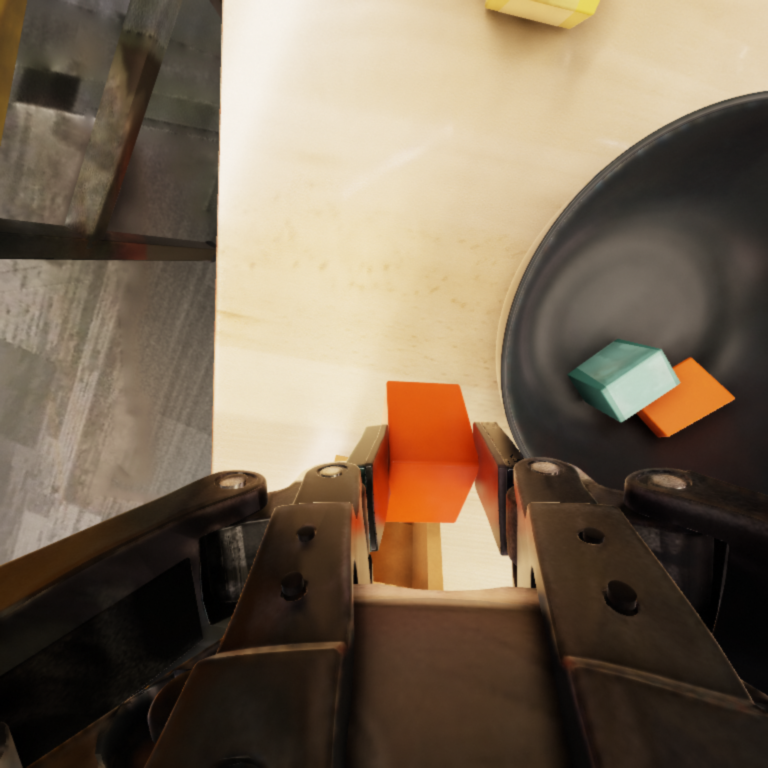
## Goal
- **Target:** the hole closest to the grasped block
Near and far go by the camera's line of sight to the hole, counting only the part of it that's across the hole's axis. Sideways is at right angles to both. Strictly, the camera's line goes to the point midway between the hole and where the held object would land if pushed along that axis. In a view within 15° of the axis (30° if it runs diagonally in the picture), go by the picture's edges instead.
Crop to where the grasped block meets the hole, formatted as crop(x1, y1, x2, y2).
crop(270, 410, 550, 690)
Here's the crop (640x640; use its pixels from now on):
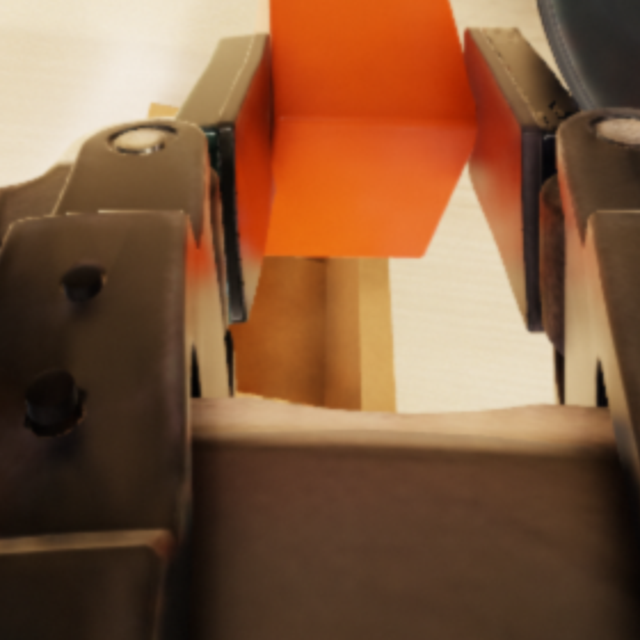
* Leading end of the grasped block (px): [329, 158]
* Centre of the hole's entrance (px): [282, 287]
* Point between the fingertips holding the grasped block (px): [366, 104]
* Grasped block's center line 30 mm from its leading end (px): [357, 45]
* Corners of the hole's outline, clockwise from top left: [216, 181], [357, 210], [361, 414], [190, 383]
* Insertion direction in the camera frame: [-0.24, 0.74, 0.63]
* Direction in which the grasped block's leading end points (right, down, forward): [-0.08, 0.74, 0.67]
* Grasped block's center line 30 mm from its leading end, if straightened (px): [387, 43]
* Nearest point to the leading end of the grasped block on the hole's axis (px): [323, 211]
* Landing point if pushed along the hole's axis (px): [290, 235]
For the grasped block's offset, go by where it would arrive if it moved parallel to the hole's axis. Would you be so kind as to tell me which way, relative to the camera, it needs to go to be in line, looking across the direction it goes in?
Toward the camera
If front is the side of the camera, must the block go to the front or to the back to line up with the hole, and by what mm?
To the front, 10 mm.
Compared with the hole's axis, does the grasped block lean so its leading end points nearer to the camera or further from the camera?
Further
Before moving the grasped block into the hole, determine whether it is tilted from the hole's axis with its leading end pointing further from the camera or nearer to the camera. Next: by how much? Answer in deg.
Further, 6°
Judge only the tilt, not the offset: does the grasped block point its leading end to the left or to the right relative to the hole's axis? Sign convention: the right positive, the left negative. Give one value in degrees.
7
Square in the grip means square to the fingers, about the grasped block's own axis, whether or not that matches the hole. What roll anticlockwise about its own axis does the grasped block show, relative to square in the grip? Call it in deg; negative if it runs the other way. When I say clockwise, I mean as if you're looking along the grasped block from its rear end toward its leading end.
5
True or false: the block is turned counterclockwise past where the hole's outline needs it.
True
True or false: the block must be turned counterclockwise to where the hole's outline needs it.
False
